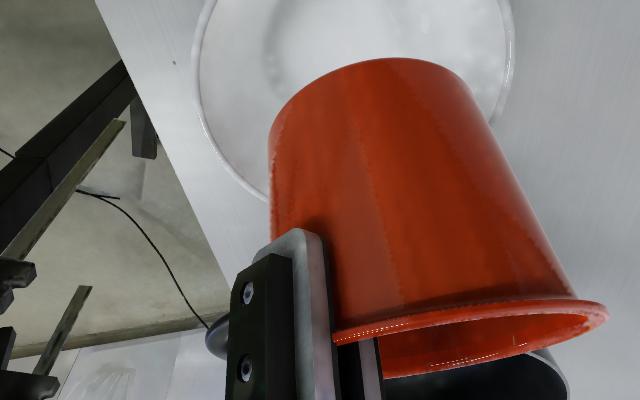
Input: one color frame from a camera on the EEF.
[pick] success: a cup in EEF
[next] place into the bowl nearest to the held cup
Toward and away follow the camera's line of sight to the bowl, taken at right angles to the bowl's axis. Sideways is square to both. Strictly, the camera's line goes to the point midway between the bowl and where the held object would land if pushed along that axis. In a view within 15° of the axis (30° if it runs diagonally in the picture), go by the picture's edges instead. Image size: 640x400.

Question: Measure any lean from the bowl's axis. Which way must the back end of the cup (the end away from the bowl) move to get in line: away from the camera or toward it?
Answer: Toward it
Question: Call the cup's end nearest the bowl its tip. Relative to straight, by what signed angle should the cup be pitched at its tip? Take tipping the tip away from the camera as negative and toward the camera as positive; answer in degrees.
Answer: -21°
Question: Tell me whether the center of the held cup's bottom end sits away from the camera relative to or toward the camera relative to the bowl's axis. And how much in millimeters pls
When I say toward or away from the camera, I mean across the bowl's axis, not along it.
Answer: Away, 9 mm
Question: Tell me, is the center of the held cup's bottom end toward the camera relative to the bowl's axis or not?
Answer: No
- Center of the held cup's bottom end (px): (369, 138)
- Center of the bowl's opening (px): (354, 99)
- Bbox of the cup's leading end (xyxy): [269, 54, 471, 193]
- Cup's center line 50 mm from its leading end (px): (398, 258)
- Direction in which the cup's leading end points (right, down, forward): [-0.12, -0.85, 0.52]
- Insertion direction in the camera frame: [-0.07, -0.60, 0.80]
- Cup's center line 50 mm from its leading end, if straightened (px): (400, 221)
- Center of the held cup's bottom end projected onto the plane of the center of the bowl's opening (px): (361, 118)
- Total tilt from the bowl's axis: 22 degrees
